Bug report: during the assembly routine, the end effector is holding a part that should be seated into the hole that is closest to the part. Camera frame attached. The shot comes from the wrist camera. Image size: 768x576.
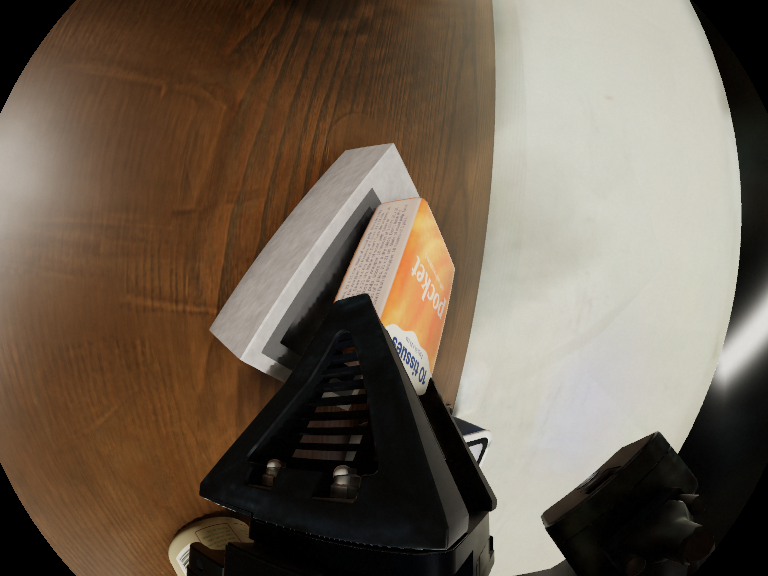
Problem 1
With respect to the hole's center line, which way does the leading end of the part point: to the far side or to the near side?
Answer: Near side

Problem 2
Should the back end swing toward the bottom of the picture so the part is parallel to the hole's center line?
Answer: Yes

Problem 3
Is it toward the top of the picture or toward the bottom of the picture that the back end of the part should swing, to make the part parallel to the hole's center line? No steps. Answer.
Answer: Down

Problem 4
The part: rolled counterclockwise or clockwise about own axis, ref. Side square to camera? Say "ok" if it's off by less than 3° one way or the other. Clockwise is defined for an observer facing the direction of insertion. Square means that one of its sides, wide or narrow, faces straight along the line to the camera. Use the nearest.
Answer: Clockwise

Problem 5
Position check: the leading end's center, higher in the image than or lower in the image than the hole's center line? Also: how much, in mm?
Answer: 3.7 mm higher

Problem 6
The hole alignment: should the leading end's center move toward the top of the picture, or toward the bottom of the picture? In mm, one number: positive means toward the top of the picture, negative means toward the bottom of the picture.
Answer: -3.7

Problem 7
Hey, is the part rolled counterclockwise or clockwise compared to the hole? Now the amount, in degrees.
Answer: 0°

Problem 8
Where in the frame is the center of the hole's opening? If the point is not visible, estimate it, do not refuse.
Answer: [358, 301]

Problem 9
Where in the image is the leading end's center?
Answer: [374, 298]

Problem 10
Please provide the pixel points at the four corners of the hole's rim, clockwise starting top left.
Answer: [369, 205], [411, 273], [349, 385], [279, 343]

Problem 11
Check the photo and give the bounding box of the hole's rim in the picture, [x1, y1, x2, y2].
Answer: [279, 205, 411, 385]

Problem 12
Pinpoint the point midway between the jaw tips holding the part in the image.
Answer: [384, 335]

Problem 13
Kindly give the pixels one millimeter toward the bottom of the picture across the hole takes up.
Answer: 2.1

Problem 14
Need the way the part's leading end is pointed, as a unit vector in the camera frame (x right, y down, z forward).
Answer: [-0.86, -0.01, 0.51]

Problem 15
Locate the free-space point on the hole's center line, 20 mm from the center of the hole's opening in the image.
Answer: [391, 311]

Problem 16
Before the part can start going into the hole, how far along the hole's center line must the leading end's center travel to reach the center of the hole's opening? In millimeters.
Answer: 9.6 mm

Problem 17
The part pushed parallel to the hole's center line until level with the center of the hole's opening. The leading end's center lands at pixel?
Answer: [359, 293]
